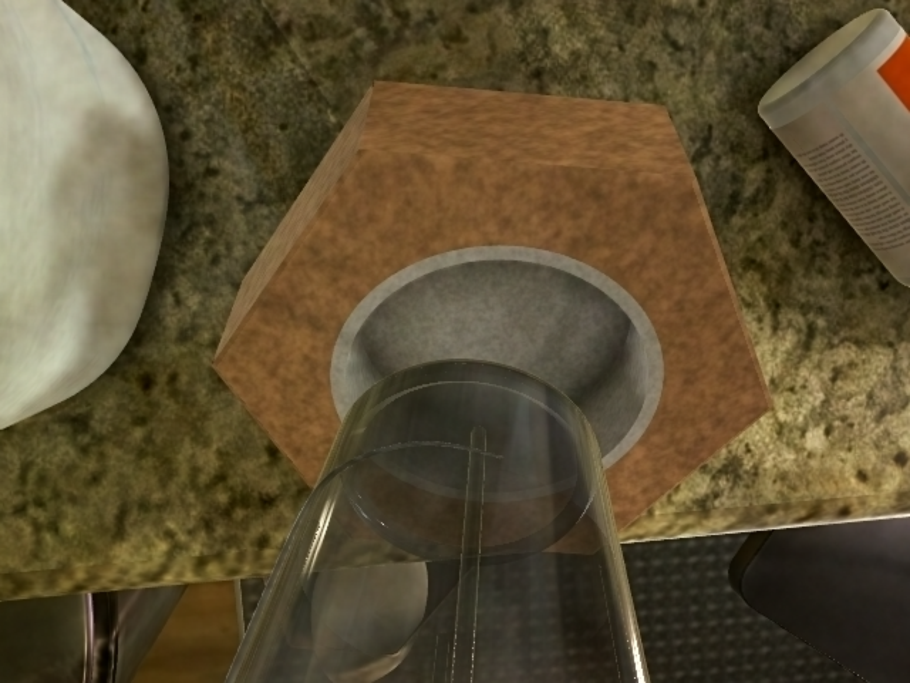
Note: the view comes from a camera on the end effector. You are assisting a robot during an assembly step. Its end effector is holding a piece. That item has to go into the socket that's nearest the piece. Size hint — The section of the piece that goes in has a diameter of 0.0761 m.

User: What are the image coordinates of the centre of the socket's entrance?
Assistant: (496, 388)
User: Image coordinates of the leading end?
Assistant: (467, 460)
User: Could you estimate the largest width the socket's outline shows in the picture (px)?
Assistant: 303 px
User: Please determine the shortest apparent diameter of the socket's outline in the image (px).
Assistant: 231 px
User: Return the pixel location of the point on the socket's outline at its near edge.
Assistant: (495, 259)
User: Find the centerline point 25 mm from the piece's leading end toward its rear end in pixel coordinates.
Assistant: (461, 528)
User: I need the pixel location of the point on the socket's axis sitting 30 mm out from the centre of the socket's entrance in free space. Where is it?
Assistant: (499, 469)
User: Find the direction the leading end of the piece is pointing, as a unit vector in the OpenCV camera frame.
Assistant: [0.07, -0.56, 0.82]
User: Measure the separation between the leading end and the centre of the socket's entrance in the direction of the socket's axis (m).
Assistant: 0.0065 m
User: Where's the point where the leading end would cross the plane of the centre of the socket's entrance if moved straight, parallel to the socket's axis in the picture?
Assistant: (467, 443)
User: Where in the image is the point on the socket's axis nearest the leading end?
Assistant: (496, 404)
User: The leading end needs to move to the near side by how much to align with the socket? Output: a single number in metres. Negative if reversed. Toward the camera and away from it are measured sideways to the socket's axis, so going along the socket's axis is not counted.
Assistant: +0.0201
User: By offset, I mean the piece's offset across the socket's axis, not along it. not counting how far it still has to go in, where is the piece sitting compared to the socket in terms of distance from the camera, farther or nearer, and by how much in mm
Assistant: farther, 20.1 mm
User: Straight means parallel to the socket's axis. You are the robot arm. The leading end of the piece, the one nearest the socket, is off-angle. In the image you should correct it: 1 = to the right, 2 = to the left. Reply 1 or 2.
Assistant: 2
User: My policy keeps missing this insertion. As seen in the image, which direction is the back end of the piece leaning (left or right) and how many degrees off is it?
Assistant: Left, 3 degrees
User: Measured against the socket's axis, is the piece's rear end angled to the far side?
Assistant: No
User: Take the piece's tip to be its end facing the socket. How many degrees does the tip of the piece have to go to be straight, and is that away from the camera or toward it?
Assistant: 3°, toward the camera
